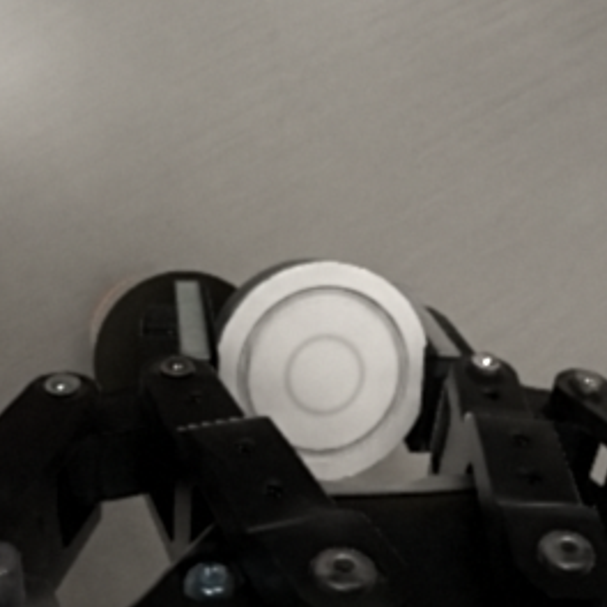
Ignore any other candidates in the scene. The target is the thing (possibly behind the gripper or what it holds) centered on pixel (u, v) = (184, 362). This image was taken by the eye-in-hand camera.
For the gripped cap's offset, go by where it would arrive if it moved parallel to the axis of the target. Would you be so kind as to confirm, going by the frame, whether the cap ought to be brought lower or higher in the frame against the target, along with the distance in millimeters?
Lower, 2.2 mm
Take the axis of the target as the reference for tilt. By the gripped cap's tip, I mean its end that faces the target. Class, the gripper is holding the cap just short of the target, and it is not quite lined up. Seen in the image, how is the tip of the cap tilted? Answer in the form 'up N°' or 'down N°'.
up 5°
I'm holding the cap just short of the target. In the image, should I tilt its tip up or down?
Down
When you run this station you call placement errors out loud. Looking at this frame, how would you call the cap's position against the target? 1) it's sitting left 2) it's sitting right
2
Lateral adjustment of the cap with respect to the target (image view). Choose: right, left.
Left
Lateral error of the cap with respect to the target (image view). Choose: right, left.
Right
